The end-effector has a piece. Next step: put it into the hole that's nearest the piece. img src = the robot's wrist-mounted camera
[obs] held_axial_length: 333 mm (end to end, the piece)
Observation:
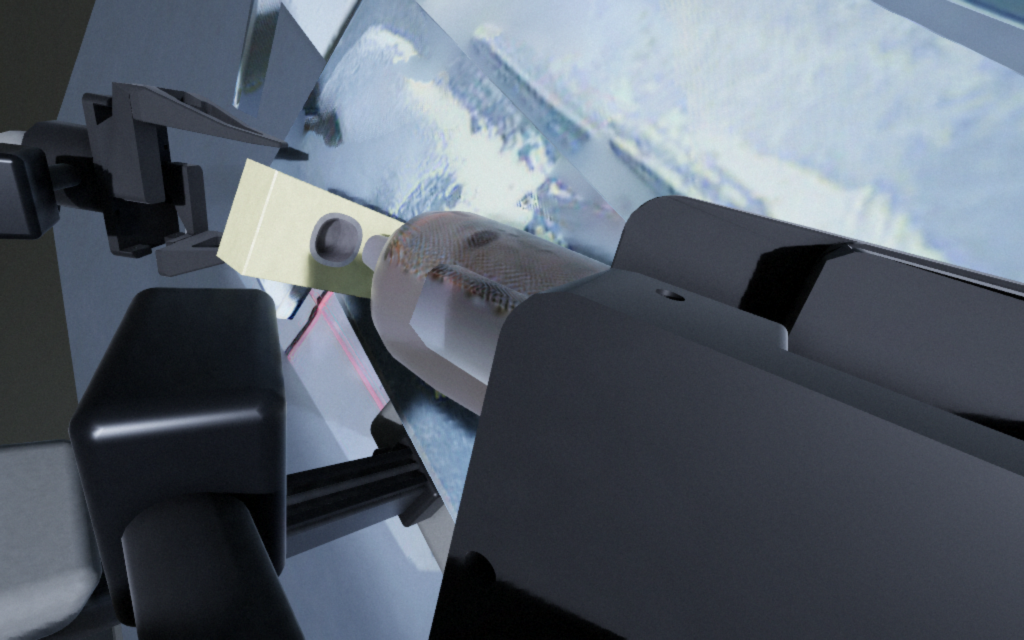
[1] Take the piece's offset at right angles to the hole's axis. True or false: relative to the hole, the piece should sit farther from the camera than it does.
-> False
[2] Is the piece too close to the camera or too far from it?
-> Too far
